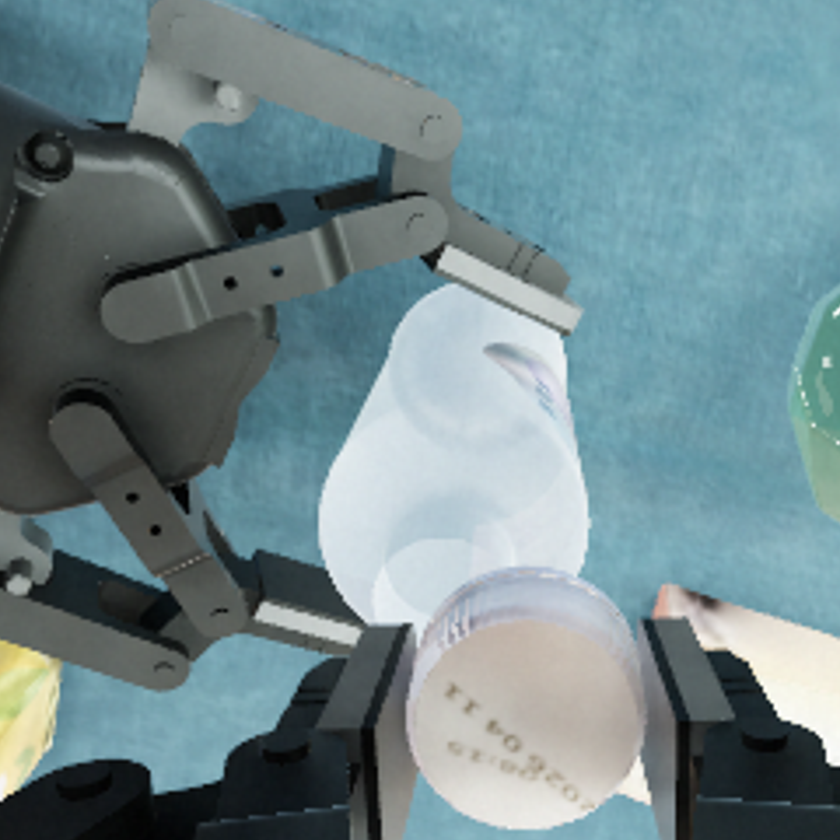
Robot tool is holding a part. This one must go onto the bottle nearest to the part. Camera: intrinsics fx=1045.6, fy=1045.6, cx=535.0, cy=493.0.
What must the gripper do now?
Swing the part's back end 7 deg farther from the camera, pivoting on its leading end. Move the part 14.0 mm left and 4.9 mm farther from the camera. Then guide it straight on.
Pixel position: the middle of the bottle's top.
x=443, y=602
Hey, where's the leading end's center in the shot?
x=527, y=672
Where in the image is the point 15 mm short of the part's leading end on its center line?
x=527, y=715
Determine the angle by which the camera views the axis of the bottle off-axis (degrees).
25 deg
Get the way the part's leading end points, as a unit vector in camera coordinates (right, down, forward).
[-0.01, -0.21, 0.98]
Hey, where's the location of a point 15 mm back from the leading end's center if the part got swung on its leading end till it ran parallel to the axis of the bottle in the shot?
x=529, y=727
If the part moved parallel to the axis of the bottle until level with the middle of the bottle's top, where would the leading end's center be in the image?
x=523, y=581
